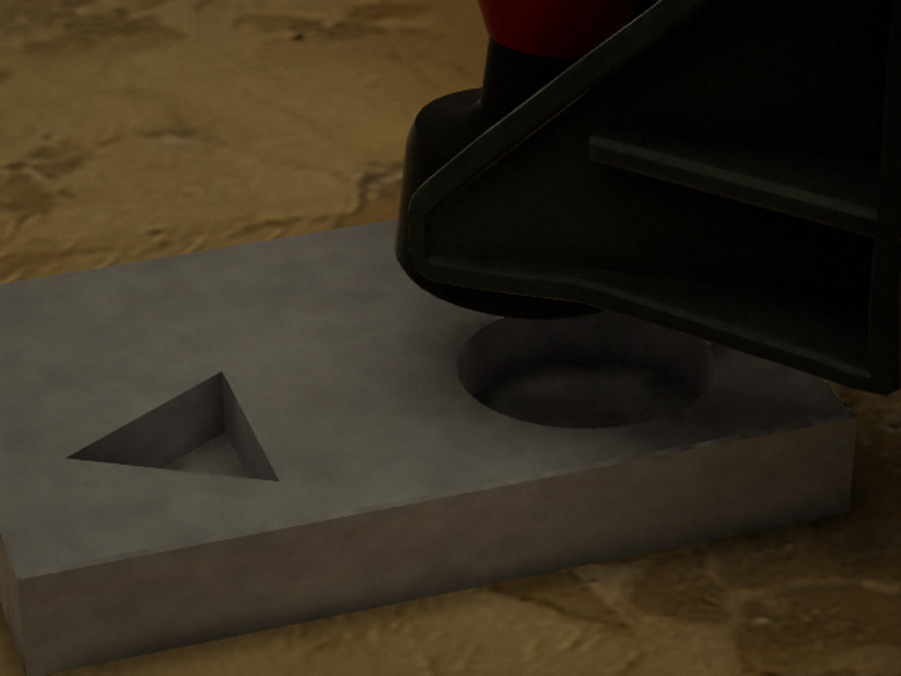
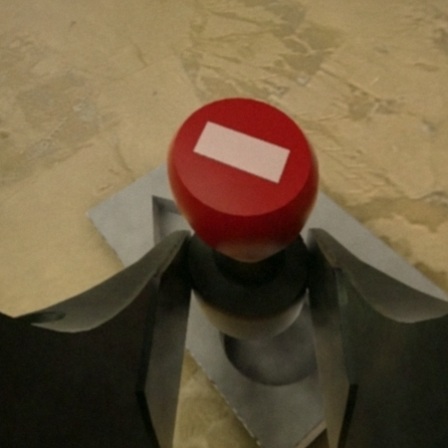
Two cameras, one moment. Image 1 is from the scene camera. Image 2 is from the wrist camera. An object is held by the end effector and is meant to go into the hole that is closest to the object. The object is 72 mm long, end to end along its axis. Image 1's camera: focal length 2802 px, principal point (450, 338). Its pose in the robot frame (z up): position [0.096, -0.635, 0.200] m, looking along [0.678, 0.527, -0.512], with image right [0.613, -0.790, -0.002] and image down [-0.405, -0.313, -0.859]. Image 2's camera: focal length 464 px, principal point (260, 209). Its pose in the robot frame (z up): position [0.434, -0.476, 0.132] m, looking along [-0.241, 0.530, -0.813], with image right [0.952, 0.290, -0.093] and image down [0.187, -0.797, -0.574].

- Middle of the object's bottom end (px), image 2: (248, 284)
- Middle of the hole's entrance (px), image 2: (272, 328)
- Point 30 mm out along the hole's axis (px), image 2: (265, 293)
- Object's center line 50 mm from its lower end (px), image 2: (240, 208)
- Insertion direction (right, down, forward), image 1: [0.00, 0.86, 0.51]
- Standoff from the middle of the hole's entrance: 19.4 mm
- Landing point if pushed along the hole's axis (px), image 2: (254, 307)
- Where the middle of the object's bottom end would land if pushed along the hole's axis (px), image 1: (521, 373)
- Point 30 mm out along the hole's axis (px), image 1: (590, 194)
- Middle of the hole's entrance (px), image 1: (586, 363)
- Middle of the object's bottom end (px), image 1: (522, 265)
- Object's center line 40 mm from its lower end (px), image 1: (553, 22)
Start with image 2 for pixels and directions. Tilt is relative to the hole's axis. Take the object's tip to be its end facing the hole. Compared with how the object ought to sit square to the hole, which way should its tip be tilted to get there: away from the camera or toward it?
Toward it
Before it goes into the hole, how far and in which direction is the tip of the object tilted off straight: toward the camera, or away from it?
5° away from the camera
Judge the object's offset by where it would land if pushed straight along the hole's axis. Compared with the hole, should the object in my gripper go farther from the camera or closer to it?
It should go closer to the camera.
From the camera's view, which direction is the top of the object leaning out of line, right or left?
Right
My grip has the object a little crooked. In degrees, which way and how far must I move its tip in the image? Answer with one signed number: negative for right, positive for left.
-3°
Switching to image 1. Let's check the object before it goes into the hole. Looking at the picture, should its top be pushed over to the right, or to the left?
Left
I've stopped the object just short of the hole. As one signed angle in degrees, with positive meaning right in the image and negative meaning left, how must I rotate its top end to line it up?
-6°
